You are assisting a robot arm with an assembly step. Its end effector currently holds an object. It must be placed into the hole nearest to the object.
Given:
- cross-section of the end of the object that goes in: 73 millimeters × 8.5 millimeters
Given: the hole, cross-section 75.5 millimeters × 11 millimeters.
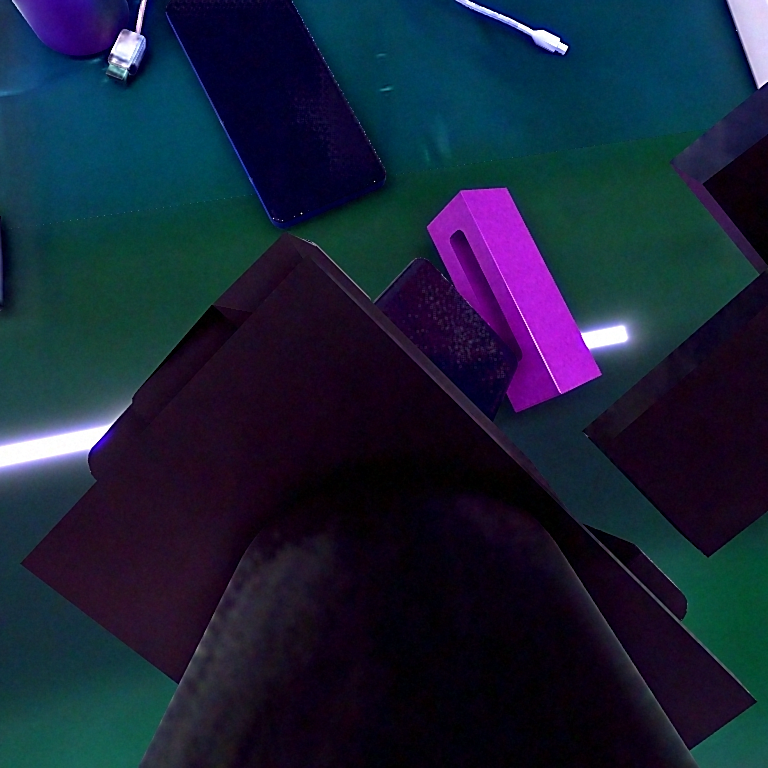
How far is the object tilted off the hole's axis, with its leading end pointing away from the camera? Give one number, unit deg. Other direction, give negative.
16
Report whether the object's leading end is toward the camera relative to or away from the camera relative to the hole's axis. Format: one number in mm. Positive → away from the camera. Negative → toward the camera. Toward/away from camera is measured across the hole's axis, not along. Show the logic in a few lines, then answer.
Leading end at [468, 310], hole at [485, 296]
Gap along the axis ≈ 18.1 mm
Pushed straight in, it lands at [492, 304]
Its miss has a component of 5.2 px toward the camera
Scale that way ≈ 1.51 px/mm
Offset = 5.2 / 1.51 = 3.4 mm
Answer: -3.4
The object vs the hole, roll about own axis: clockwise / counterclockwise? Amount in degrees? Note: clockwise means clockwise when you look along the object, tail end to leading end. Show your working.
Across its leading end, its midline runs from [421, 260] to [513, 359]
Matched to the hole, that would run from [421, 259] to [512, 359]
So it's rolled about 1° counterclockwise
Answer: counterclockwise, 1°
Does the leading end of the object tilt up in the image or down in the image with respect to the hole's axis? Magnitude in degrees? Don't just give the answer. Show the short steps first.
Leading end at [468, 310]
30 mm back along its center line: [446, 343]
If it were straight, that would be at [423, 322]
The difference has a component of 25.9 px down in the image
At about 2.21 px/mm, that's 25.9 / 2.21 = 11.7 mm
Its tail end leans asin(11.7 / 30) = 23° that way, so its leading end points up in the image
Answer: up, 23°
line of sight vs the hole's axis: 42°
